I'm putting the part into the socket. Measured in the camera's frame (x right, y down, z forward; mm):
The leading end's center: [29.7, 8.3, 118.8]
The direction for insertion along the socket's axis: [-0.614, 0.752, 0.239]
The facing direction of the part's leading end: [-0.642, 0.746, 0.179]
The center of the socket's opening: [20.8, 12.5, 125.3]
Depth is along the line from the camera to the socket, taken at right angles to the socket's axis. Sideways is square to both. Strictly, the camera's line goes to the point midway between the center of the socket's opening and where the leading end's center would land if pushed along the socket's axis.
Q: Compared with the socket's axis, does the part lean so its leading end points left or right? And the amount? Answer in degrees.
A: Left, 0.7°
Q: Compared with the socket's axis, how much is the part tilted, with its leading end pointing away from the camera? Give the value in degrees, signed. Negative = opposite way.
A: -3.8
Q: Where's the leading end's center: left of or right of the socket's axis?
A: Right
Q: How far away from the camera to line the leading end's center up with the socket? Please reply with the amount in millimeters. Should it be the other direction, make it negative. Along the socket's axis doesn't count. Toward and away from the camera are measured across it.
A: +3.2
